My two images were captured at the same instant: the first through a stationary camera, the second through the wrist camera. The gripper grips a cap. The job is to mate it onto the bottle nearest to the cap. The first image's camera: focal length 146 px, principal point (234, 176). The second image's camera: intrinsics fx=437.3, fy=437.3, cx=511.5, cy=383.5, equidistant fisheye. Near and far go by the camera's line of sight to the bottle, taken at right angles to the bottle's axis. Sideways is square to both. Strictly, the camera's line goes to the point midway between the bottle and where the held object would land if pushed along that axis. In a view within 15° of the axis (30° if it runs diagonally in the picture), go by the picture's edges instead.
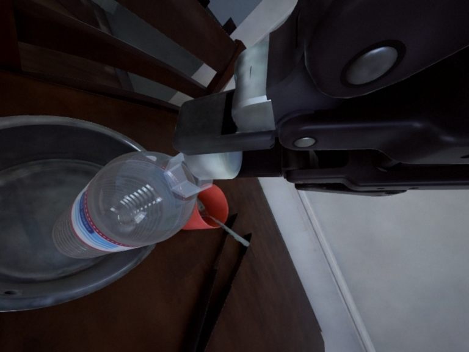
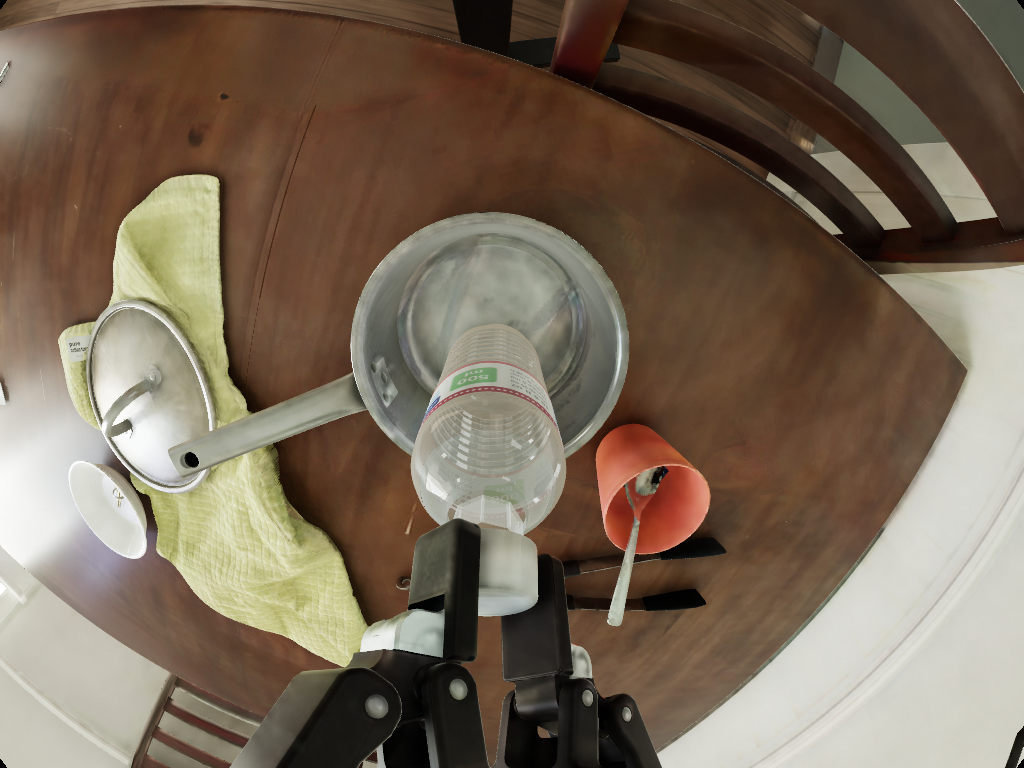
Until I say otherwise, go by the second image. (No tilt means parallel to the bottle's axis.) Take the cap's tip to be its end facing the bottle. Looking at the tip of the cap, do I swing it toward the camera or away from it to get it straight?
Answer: Away
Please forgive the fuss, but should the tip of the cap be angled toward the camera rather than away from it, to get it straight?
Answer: No
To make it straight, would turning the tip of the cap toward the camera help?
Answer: No
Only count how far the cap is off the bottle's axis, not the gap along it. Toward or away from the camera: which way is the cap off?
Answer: Toward the camera
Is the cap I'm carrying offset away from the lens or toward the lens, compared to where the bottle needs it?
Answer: It's offset toward the lens.
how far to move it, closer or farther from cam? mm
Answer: farther, 7.6 mm
